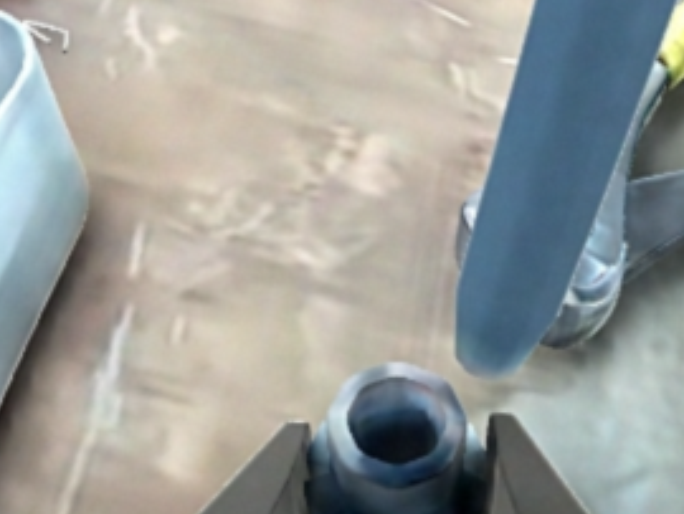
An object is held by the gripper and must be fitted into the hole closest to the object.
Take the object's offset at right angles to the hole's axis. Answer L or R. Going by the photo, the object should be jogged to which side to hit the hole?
L
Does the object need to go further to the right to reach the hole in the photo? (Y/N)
N
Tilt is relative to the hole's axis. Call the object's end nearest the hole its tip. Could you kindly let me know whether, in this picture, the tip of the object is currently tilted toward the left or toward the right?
The tip is tilted toward the left.
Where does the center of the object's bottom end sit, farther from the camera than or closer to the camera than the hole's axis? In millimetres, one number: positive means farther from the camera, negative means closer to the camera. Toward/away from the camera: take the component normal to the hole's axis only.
4.1
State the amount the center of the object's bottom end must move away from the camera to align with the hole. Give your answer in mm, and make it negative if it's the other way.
-4.1
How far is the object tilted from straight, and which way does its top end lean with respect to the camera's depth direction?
14 degrees, top end away from the camera
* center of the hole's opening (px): [396, 419]
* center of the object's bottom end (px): [487, 355]
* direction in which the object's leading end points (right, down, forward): [-0.21, 0.82, 0.54]
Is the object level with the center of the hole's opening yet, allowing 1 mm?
no
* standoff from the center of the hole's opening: 8.7 mm
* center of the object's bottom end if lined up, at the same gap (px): [397, 382]
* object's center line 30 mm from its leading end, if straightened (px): [523, 156]
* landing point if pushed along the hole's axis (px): [480, 394]
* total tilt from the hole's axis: 16 degrees
